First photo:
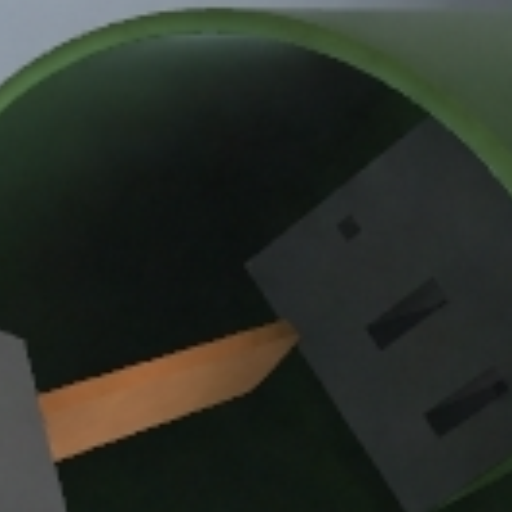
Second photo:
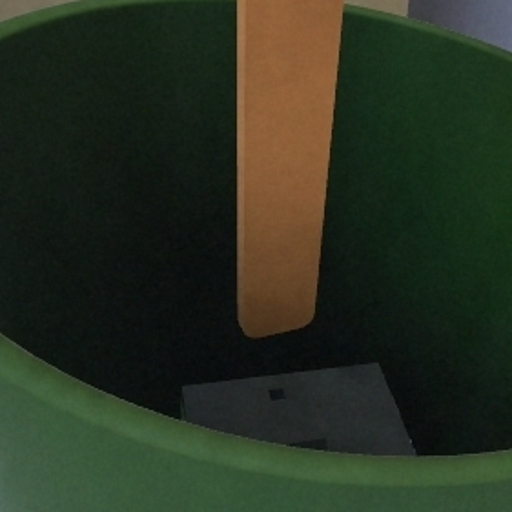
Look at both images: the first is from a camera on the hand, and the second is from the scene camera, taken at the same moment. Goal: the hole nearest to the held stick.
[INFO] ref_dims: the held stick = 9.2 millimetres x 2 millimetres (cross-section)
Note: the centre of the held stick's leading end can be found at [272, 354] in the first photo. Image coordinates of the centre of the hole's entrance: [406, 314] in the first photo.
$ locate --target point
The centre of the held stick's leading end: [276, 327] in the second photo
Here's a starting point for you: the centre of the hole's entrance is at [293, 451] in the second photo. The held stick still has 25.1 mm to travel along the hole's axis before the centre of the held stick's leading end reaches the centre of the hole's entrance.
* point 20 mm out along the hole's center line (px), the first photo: [326, 339]
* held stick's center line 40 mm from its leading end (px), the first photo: [50, 428]
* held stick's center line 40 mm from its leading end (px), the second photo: [291, 10]
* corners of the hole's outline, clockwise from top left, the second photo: [255, 449], [324, 437], [330, 454], [259, 466]
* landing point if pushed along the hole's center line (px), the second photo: [267, 448]
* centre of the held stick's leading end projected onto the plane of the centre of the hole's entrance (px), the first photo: [377, 321]
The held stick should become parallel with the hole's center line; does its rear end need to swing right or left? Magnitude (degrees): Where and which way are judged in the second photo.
right, 1 degree
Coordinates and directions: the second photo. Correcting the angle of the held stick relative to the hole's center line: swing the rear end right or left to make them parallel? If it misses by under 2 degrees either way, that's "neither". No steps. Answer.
neither
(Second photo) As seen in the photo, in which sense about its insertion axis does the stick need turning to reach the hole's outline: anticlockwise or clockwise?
clockwise
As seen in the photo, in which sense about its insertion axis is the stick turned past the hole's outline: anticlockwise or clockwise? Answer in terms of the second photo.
anticlockwise
